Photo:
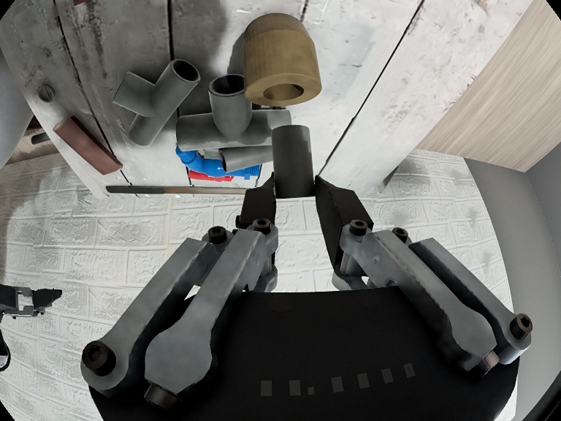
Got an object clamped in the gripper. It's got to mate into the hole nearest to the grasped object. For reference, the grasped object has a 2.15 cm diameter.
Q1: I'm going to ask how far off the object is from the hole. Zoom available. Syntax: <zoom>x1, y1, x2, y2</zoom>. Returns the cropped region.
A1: <zoom>190, 40, 390, 240</zoom>
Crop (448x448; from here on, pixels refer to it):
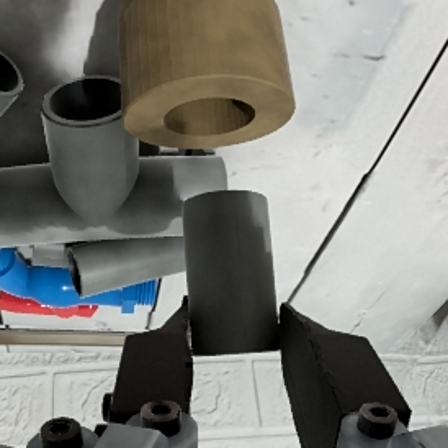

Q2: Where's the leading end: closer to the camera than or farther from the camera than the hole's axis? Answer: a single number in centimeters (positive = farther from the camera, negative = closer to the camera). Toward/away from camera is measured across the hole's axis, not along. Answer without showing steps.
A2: -0.08

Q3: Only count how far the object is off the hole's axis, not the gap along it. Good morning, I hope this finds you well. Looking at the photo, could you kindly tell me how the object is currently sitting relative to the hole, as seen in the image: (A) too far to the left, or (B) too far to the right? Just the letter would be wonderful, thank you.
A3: B

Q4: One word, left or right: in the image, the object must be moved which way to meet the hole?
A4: left

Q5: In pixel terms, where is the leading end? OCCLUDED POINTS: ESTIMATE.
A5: (224, 202)

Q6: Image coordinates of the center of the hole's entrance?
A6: (209, 118)

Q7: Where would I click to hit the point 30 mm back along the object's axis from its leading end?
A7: (233, 321)

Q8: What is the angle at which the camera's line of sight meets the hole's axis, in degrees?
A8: 65°

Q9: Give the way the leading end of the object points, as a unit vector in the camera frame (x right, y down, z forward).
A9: [-0.07, -1.00, -0.06]

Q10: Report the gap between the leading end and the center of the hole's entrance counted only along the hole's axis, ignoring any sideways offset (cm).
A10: 2.40 cm

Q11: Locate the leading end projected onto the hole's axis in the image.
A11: (218, 203)

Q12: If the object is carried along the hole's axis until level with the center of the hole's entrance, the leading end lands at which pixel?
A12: (215, 116)

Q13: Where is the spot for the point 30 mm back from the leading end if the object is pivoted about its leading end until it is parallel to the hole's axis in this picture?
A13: (235, 321)
